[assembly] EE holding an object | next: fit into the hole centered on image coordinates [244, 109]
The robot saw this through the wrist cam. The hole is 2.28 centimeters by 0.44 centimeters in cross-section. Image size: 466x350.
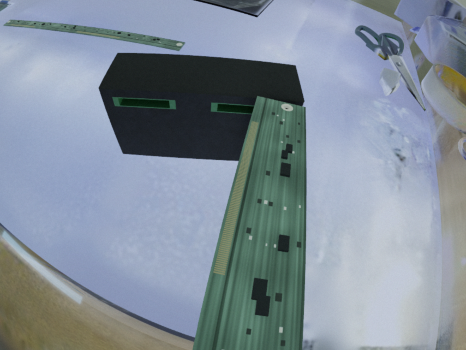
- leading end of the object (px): [281, 102]
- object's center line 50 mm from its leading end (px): [267, 206]
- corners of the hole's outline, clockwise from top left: [217, 103], [272, 107], [270, 114], [217, 111]
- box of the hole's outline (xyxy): [217, 103, 272, 114]
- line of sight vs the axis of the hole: 46 degrees
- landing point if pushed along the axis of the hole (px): [280, 96]
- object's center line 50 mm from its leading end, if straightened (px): [300, 227]

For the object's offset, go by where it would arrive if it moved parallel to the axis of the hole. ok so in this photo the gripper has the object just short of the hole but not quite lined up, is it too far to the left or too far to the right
too far to the right

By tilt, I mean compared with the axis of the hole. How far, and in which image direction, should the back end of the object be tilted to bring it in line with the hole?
10° to the right

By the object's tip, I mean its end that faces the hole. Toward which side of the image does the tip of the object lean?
Right

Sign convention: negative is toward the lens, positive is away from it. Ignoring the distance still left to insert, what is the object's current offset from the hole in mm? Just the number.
-5.8

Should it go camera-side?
No.

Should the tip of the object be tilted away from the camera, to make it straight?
No

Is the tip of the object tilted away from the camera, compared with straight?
Yes
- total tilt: 18 degrees
